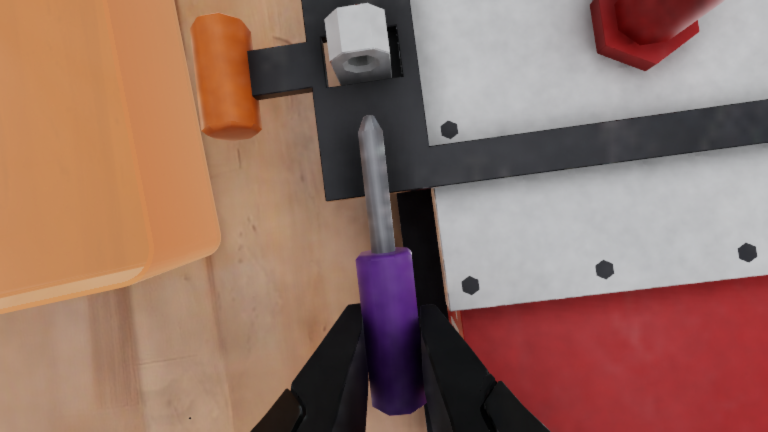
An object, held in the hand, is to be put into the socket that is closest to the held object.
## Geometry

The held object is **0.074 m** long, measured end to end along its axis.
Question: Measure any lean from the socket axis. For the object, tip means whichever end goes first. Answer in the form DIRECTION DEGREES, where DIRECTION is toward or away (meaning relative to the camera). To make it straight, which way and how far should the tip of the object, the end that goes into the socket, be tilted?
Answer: away 5.0

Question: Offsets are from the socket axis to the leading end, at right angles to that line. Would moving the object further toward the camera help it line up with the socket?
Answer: No

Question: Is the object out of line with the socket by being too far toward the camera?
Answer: Yes

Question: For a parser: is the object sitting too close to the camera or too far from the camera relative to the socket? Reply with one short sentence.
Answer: It is too close to the camera.
